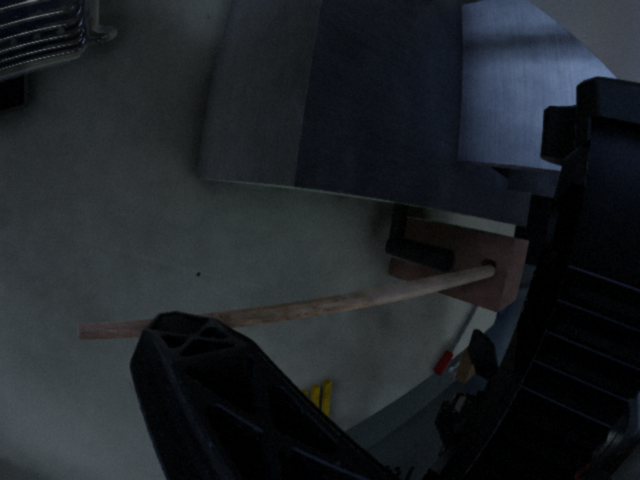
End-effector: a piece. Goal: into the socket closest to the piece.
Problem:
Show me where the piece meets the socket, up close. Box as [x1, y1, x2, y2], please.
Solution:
[440, 210, 540, 310]
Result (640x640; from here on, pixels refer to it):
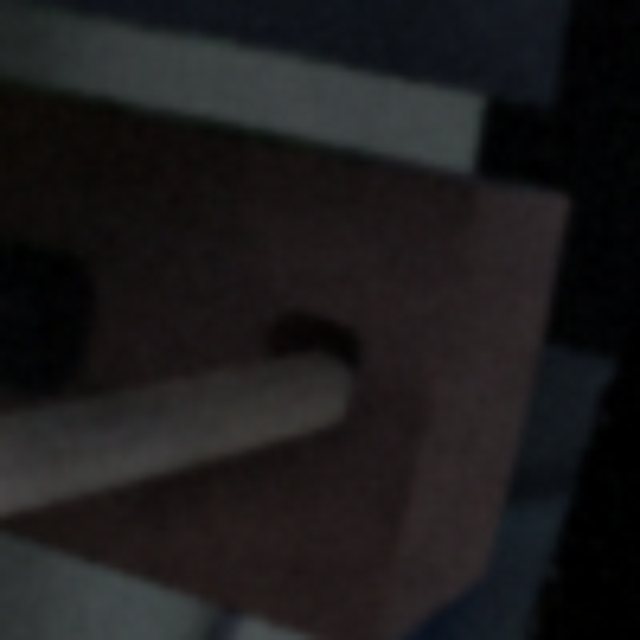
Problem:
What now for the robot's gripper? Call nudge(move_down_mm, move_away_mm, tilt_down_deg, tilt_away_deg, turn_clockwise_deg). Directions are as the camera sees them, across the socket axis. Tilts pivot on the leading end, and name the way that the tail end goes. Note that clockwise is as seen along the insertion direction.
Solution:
nudge(-2.9, 3.0, 0, -5, 0)
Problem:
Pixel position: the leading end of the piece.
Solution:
(322, 387)
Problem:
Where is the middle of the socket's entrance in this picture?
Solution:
(308, 366)
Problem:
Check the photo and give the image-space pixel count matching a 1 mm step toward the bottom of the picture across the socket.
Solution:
8.2
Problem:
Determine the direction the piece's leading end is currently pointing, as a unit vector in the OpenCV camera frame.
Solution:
[0.82, -0.01, 0.57]
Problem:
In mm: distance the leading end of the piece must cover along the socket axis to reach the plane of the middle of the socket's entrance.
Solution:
Hard to tell from this far: probably 0 to 20 mm. A closer look would help.
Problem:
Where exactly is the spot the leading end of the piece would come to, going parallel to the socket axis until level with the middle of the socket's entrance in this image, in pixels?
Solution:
(334, 384)
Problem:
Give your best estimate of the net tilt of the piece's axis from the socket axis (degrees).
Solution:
5
